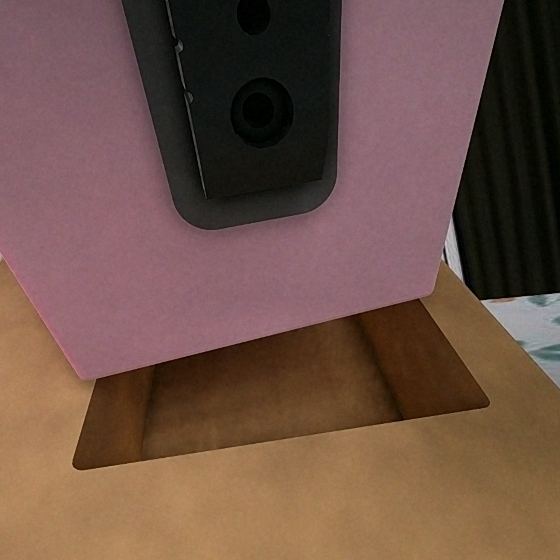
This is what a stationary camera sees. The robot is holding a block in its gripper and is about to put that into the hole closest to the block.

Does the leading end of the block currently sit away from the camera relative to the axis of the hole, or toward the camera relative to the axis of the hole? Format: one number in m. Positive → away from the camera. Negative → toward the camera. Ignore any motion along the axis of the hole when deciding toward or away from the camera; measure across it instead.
0.0156

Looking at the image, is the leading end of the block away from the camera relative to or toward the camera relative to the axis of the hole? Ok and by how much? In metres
away, 0.0156 m

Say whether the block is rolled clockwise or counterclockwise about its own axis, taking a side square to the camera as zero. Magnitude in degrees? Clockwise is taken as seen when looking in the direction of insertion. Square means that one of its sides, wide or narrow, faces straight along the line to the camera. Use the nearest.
counterclockwise, 5 degrees

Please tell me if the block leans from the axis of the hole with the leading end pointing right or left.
right

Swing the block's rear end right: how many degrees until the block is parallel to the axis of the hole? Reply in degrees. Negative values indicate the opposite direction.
5

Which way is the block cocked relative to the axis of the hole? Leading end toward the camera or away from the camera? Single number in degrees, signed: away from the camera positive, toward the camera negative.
0

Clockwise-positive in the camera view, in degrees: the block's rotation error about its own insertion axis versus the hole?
-6°

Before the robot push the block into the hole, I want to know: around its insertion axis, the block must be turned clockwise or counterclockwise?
Clockwise

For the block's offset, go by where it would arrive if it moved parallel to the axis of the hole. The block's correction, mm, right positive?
6.8 mm

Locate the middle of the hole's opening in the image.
(270, 301)

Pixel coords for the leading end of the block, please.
(241, 247)

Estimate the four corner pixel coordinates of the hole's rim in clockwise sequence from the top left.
(137, 238), (365, 222), (502, 413), (69, 470)

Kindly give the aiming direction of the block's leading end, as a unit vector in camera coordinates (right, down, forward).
[0.08, 0.78, 0.62]

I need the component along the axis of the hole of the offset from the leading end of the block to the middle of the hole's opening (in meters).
0.0061 m

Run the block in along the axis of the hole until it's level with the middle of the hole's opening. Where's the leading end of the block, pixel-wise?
(242, 267)
